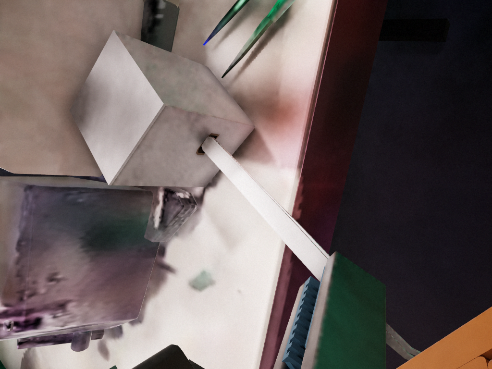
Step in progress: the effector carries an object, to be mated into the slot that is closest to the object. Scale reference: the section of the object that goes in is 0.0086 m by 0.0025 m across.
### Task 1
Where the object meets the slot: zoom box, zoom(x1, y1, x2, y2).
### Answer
zoom(150, 120, 250, 220)
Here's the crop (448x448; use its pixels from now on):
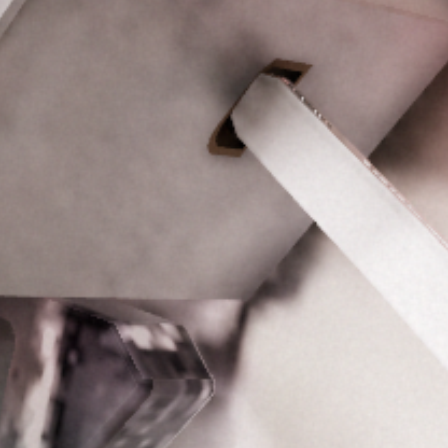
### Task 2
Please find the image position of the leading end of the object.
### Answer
[249, 94]
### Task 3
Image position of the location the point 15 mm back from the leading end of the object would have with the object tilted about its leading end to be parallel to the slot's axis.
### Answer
[321, 196]
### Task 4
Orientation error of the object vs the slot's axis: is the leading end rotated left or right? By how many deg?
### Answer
8° left
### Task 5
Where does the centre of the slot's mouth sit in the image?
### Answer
[254, 108]
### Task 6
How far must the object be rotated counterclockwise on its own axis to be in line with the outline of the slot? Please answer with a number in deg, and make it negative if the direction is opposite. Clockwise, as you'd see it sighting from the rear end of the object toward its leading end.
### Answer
1
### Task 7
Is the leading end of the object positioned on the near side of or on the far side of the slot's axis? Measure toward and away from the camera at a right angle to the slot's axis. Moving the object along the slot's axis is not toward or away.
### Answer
Near side
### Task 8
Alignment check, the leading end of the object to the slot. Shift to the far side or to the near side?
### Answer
Far side
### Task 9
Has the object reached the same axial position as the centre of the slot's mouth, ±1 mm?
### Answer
Yes
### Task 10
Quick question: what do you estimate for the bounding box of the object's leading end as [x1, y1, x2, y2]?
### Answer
[228, 67, 272, 121]
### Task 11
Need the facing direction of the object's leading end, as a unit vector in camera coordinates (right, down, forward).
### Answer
[-0.65, -0.69, 0.31]
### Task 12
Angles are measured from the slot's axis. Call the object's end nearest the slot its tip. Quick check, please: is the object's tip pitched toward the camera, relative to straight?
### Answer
Yes
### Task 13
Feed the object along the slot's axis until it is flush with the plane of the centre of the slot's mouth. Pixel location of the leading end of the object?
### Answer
[246, 91]
